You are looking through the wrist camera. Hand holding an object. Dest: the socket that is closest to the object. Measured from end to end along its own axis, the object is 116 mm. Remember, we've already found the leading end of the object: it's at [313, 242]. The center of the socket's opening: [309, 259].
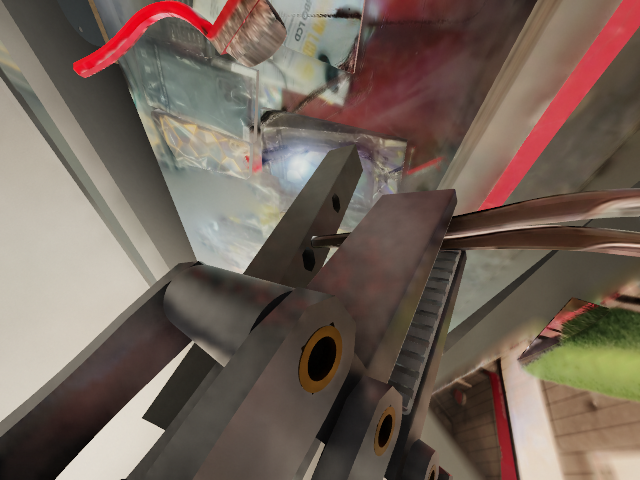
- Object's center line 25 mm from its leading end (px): [367, 239]
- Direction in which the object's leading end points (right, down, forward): [-0.83, 0.05, 0.55]
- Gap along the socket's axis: 1.5 mm
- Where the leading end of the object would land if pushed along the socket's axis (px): [310, 242]

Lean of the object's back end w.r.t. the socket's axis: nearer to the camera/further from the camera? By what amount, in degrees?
5° nearer

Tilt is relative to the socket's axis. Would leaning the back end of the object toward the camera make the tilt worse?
Yes

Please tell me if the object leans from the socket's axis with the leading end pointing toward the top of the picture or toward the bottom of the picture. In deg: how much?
1° up

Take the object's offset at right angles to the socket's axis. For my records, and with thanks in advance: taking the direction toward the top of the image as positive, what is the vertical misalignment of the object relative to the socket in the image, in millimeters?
+7.3 mm

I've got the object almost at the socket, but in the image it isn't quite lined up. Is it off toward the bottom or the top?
top
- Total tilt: 5°
